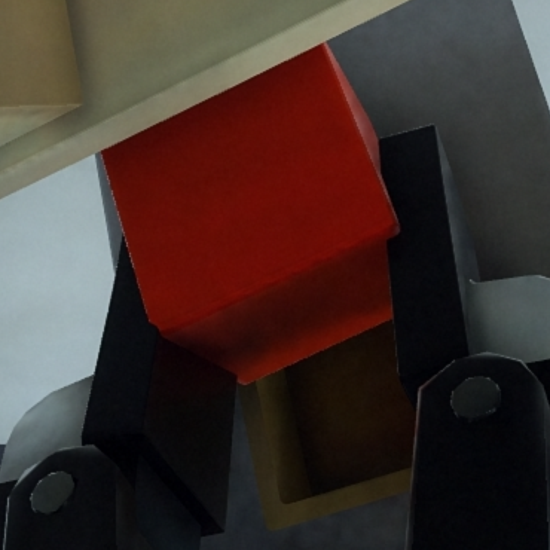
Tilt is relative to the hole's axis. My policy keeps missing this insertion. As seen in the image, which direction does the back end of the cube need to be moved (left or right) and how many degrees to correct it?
Right, 2 degrees

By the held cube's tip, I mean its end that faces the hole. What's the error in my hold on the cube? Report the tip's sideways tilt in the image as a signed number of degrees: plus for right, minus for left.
2°

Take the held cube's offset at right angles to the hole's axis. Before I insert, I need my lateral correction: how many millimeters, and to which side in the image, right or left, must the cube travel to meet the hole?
6.6 mm, right

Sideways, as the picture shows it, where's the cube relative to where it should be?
Too far left

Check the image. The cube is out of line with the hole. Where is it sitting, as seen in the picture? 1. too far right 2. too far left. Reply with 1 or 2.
2

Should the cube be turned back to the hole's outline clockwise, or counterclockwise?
clockwise

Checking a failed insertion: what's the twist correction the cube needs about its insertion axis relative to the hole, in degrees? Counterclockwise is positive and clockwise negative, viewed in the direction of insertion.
-7°

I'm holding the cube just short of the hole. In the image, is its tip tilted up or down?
Down

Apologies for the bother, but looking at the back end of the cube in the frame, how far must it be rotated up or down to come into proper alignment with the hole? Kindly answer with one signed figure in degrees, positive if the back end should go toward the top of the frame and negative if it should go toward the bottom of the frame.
-2°

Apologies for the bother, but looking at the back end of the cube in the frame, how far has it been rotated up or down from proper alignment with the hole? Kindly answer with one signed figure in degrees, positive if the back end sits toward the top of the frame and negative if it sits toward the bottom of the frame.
+2°

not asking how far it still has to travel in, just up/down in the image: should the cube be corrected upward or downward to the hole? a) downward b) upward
a
